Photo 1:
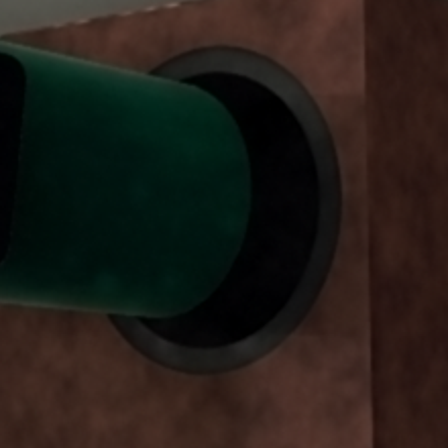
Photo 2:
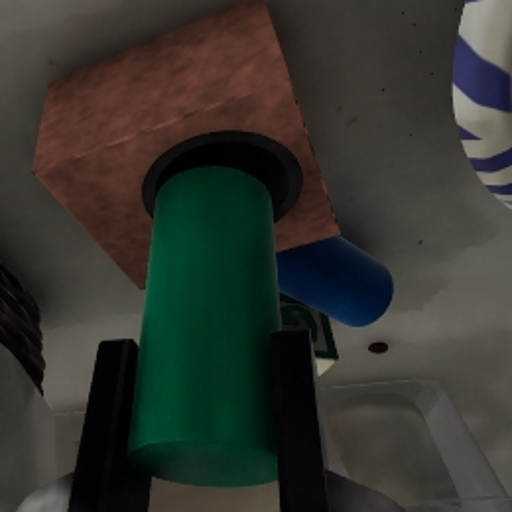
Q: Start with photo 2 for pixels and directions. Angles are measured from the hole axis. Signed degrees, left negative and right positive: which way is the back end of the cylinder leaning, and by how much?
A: -7°
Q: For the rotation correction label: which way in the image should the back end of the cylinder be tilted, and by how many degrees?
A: Right, 7°
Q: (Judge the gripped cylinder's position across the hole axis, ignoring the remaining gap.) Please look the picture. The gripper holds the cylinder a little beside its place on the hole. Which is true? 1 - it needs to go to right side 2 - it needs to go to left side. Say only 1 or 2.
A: 1
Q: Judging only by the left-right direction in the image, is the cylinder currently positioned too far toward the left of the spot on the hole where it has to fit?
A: Yes
